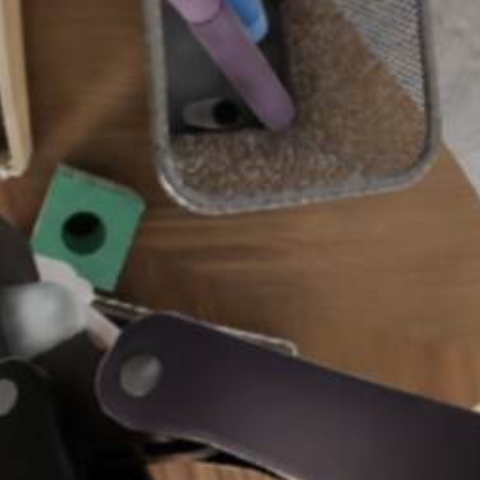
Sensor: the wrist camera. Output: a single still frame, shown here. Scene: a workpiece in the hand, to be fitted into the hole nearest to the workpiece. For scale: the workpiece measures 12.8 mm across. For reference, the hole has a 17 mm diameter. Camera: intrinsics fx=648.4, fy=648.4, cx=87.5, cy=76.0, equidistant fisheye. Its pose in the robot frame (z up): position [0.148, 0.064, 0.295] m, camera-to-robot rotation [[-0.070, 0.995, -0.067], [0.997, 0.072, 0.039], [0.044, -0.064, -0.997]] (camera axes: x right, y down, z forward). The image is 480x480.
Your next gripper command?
Swing the workpiece's tail end 22.8° right and 20.1° down in the image, pivoting on its leading end. Shift the workpiece 4.8 mm up in the image. Then guide it straight in.
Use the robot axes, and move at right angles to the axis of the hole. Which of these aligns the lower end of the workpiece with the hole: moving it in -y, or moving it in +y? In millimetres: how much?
0.2 mm +y
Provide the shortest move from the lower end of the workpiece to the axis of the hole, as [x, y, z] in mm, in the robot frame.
[-4.8, 0.2, 0.0]
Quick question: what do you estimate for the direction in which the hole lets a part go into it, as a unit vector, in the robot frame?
[0.00, 0.00, -1.00]
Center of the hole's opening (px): (83, 233)
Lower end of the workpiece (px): (91, 297)
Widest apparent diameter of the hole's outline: 45 px
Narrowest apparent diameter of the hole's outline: 43 px
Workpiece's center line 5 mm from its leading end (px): (85, 295)
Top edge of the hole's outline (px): (83, 211)
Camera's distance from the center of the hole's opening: 24.7 cm
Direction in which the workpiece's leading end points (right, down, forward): [0.35, 0.40, 0.85]
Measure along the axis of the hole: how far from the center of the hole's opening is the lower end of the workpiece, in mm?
Can't tell exactly from nearly end-on: about 52 to 78 mm. A side view would help.
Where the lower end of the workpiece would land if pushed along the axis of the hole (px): (82, 246)
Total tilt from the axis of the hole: 31.2°
